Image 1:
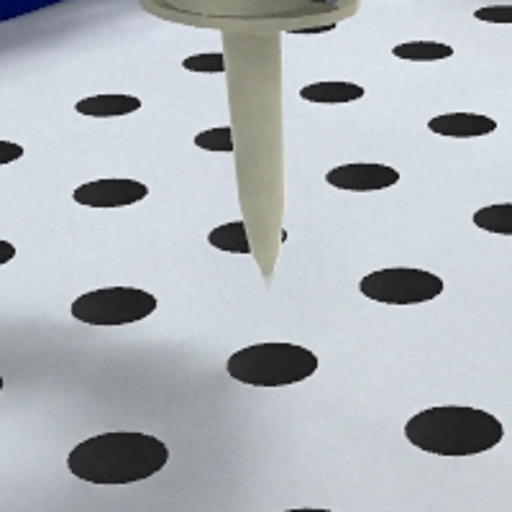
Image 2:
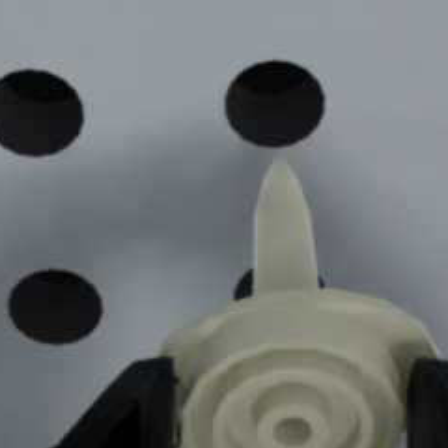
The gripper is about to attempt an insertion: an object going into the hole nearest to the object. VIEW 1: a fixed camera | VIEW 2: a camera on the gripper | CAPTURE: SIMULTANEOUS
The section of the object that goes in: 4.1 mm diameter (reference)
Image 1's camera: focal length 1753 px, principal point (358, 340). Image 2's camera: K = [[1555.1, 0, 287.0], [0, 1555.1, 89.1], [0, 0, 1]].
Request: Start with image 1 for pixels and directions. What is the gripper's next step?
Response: It's lined up and straight, so slide it straight in.
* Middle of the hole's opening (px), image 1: (272, 364)
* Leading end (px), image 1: (268, 292)
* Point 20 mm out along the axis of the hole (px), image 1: (265, 197)
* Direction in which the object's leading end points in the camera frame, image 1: [0.04, 0.88, 0.48]
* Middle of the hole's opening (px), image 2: (274, 104)
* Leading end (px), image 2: (279, 152)
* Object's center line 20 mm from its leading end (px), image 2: (285, 280)
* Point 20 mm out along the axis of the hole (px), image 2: (282, 214)
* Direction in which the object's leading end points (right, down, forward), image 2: [-0.03, -0.51, 0.86]
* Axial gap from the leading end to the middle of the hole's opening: 9.0 mm
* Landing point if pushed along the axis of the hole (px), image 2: (275, 106)
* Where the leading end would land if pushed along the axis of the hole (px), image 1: (271, 365)
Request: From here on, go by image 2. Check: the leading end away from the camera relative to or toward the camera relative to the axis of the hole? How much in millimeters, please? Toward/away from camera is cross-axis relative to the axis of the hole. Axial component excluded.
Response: Away, 0.2 mm
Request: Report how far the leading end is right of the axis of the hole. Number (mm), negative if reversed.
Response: 0.1
